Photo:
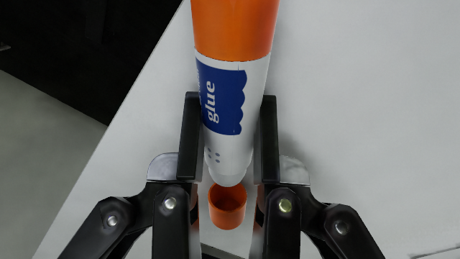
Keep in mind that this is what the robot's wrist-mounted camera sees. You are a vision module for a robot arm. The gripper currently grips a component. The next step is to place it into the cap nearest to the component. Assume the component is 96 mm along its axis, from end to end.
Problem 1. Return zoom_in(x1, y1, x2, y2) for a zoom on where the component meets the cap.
zoom_in(110, 20, 330, 240)
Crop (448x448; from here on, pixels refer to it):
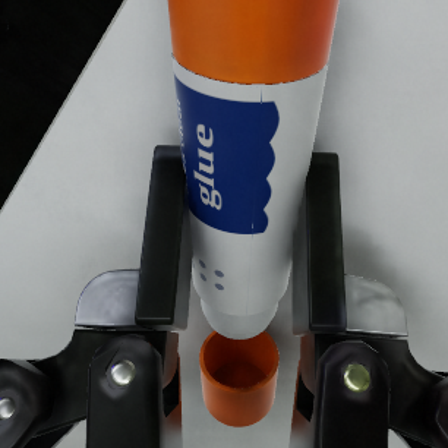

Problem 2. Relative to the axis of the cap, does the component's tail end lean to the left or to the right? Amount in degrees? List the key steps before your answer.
Leading end at [239, 309]
50 mm back along its center line: [244, 183]
If it were straight, that would be at [240, 169]
The difference has a component of 4.7 px to the right
At about 4.31 px/mm, that's 4.7 / 4.31 = 1.1 mm
Its tail end leans asin(1.1 / 50) = 1° that way, so its leading end points to the left
=> right, 1°

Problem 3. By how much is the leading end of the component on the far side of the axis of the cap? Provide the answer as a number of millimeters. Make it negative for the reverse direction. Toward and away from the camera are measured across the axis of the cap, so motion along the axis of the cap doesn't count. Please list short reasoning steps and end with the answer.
Leading end at [239, 309], cap at [239, 354]
Gap along the axis ≈ 20.1 mm
Pushed straight in, it lands at [238, 347]
Its miss has a component of 7.1 px further from the camera
Scale that way ≈ 2.52 px/mm
Offset = 7.1 / 2.52 = 2.8 mm
=> 2.8

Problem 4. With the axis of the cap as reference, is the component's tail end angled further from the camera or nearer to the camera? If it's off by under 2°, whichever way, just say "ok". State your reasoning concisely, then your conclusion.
Leading end at [239, 309]
50 mm back along its center line: [244, 183]
If it were straight, that would be at [240, 169]
The difference has a component of 12.9 px nearer to the camera
At about 2.19 px/mm, that's 12.9 / 2.19 = 5.9 mm
Its tail end leans asin(5.9 / 50) = 7° that way, so its leading end points further from the camera
=> nearer
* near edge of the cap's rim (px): [239, 388]
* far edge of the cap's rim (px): [239, 325]
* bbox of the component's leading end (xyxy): [205, 282, 272, 339]
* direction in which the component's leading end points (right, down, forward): [-0.04, 0.72, 0.69]
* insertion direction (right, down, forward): [-0.01, 0.80, 0.60]
